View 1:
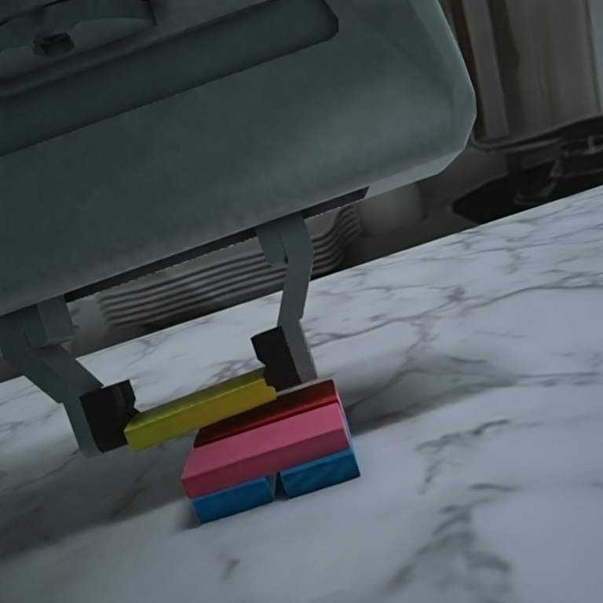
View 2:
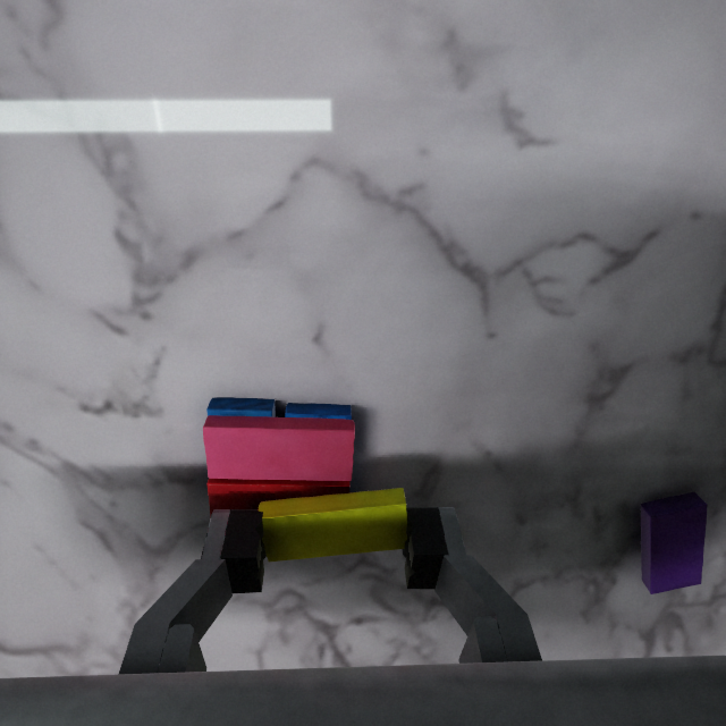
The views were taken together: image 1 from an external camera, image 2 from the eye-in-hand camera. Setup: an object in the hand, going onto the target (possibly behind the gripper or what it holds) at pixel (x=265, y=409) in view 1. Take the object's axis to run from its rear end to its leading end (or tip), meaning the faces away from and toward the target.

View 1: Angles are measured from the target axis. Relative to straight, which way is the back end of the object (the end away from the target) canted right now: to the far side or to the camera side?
Far side
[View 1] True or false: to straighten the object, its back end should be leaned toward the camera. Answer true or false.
true
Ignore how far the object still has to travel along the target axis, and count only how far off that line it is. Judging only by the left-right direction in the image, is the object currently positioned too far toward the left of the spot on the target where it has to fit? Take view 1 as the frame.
Yes
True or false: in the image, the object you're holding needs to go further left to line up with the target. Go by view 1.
False
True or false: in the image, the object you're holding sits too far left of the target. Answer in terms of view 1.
True
